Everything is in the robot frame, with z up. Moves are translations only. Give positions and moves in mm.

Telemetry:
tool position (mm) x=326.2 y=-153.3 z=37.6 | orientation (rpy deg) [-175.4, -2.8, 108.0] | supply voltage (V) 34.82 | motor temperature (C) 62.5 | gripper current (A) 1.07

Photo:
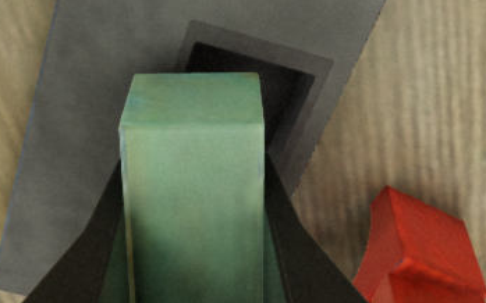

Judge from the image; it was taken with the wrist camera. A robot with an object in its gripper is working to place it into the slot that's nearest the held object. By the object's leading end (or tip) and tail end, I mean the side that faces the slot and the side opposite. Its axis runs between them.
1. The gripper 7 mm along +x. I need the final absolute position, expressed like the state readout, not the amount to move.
x=333.2 y=-153.3 z=37.6
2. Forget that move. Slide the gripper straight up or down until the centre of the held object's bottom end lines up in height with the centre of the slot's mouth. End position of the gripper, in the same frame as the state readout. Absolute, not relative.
x=326.2 y=-153.3 z=28.6
